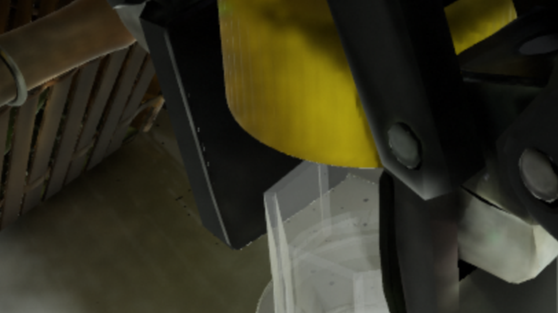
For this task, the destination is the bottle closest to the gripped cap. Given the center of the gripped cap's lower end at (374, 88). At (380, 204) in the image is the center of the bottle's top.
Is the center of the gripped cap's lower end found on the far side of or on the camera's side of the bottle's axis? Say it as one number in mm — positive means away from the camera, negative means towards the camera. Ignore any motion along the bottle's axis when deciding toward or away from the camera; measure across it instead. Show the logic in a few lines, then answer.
Leading end at (374, 88), bottle at (380, 204)
Gap along the axis ≈ 14.1 mm
Pushed straight on, it lands at (377, 183)
Its miss has a component of 21.2 px away from the camera
Scale that way ≈ 4.73 px/mm
Offset = 21.2 / 4.73 = 4.5 mm
Final answer: 4.5
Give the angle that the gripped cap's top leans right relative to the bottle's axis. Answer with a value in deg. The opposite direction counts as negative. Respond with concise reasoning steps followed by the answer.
Leading end at (374, 88)
10 mm back along its center line: (372, 13)
If it were straight, that would be at (372, 14)
The difference has a component of 0.1 px right
At about 8.75 px/mm, that's 0.1 / 8.75 = 0.0 mm
Its top leans asin(0.0 / 10) = 0° that way
Final answer: 0
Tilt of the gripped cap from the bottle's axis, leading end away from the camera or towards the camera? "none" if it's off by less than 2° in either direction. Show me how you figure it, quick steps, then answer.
Leading end at (374, 88)
10 mm back along its center line: (372, 13)
If it were straight, that would be at (372, 14)
The difference has a component of 0.3 px away from the camera
At about 4.19 px/mm, that's 0.3 / 4.19 = 0.1 mm
Its top leans asin(0.1 / 10) = 1° that way, so its leading end points towards the camera
Final answer: none
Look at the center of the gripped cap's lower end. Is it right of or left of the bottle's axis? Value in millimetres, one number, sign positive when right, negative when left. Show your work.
Leading end at (374, 88), bottle at (380, 204)
Gap along the axis ≈ 14.1 mm
Pushed straight on, it lands at (377, 183)
Its miss has a component of 2.4 px left
Scale that way ≈ 8.05 px/mm
Offset = 2.4 / 8.05 = 0.3 mm
Final answer: -0.3
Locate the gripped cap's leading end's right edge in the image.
(519, 86)
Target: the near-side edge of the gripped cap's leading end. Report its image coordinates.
(377, 171)
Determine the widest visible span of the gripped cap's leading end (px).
293 px
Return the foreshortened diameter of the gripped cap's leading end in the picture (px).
152 px
